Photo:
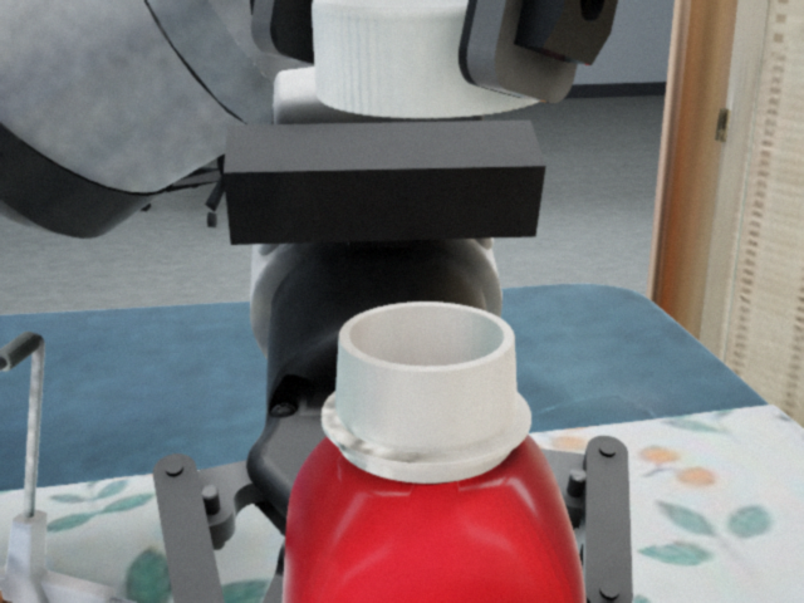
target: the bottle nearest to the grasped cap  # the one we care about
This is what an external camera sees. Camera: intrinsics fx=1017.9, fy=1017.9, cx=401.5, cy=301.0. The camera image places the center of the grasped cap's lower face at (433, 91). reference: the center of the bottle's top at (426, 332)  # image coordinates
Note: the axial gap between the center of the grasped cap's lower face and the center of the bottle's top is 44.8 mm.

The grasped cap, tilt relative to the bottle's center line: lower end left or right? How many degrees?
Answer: right, 1 degree

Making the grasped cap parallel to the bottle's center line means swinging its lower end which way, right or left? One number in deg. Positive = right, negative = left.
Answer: -1

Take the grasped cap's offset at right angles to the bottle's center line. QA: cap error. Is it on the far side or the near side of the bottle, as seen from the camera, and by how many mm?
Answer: Far side, 1 mm

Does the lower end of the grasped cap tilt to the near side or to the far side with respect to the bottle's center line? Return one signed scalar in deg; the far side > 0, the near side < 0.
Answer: 3

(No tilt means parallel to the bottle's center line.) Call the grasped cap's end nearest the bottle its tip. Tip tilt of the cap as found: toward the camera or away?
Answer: As found, the tip is tilted 3° away from the camera.

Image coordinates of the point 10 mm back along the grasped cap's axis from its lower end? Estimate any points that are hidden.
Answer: (432, 32)

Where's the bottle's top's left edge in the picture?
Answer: (338, 331)

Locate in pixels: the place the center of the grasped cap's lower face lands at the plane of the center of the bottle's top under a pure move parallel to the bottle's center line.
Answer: (432, 329)

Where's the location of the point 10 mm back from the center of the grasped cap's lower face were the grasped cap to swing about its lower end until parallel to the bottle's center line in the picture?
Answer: (434, 31)
